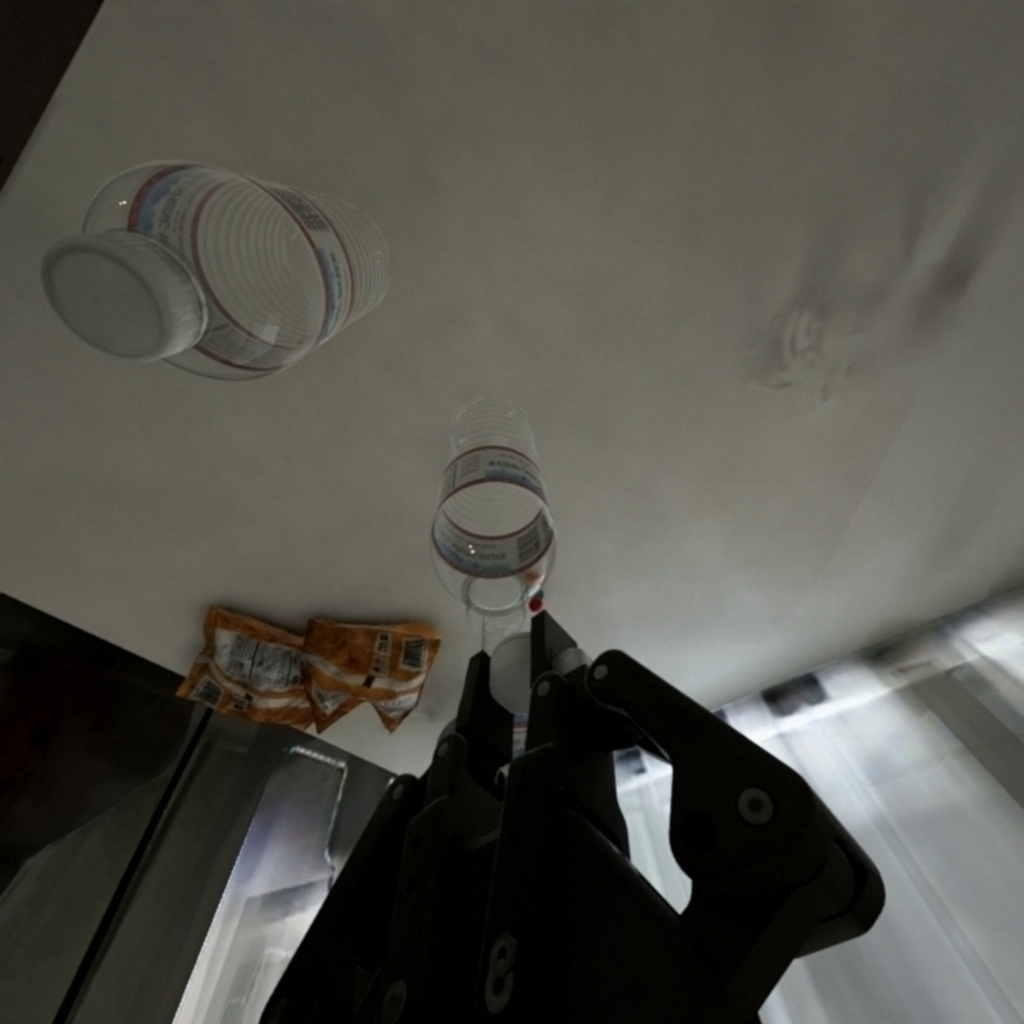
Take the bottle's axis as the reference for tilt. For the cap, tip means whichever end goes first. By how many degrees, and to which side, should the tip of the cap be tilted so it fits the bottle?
3° to the left

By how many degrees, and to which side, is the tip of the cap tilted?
3° to the right

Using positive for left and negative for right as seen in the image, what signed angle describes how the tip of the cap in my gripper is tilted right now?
-3°

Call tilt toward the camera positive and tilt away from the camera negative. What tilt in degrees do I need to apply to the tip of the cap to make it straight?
+11°

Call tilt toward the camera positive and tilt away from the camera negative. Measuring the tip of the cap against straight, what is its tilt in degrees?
-11°

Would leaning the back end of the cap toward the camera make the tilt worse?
Yes

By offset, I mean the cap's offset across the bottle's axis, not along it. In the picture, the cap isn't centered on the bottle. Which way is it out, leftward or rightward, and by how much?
Rightward, 11.0 mm

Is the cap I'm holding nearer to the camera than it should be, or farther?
It's farther than it should be.
